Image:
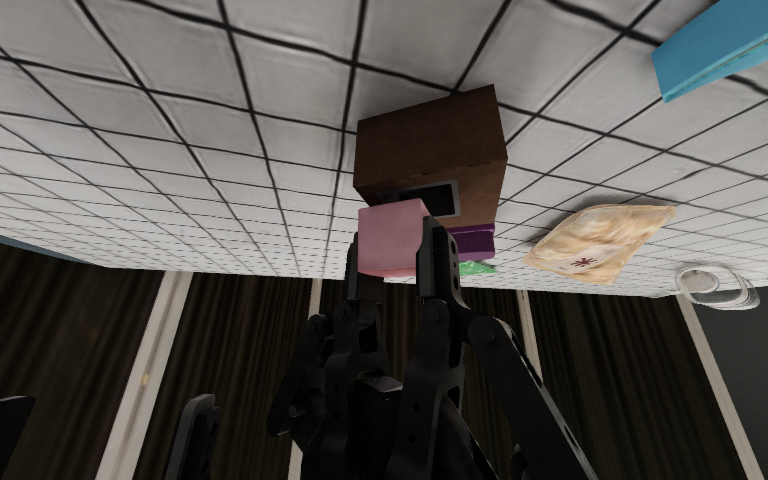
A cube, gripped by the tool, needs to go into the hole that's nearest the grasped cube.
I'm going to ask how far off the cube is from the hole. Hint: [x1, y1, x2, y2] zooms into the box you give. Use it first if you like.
[260, 90, 480, 310]
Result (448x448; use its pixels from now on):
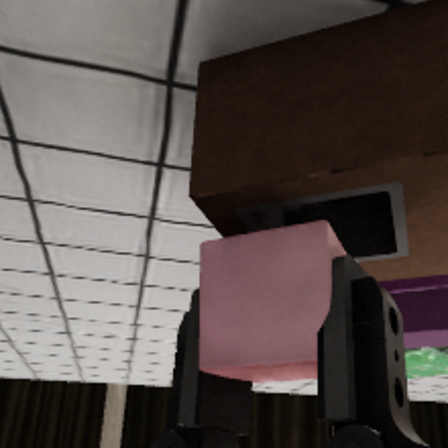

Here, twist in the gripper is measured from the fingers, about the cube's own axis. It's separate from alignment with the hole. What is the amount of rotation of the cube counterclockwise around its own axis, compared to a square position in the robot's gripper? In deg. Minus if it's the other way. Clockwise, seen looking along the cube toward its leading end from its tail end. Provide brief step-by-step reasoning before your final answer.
Across its leading end, its midline runs from [224, 261] to [341, 242]
Square in the fingers, that would run from [230, 264] to [337, 238]
So it's rolled about 11° clockwise
Answer: -11

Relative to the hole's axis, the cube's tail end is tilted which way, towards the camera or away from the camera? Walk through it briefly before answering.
Leading end at [280, 252]
30 mm back along its center line: [285, 363]
If it were straight, that would be at [280, 361]
The difference has a component of 2.8 px away from the camera
At about 0.98 px/mm, that's 2.8 / 0.98 = 2.9 mm
Its tail end leans asin(2.9 / 30) = 6° that way, so its leading end points towards the camera
Answer: Away

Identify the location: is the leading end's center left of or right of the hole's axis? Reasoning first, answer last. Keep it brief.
Leading end at [280, 252], hole at [328, 234]
Gap along the axis ≈ 4.3 mm
Pushed straight in, it lands at [280, 237]
Its miss has a component of 47.6 px left
Scale that way ≈ 3.74 px/mm
Offset = 47.6 / 3.74 = 12.7 mm
Answer: Left

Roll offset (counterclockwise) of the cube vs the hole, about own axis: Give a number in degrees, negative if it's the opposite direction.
+3

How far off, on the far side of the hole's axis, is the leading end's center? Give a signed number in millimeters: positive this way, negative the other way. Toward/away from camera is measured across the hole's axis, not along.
+1.0

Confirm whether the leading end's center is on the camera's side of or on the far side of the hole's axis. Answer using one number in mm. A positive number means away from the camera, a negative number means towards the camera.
+1.0
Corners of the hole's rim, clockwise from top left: [247, 213], [389, 190], [397, 253], [283, 267]
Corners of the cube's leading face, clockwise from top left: [198, 240], [327, 217], [352, 261], [246, 277]
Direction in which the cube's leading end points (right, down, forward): [-0.02, -0.97, 0.26]
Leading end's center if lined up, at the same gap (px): [328, 248]
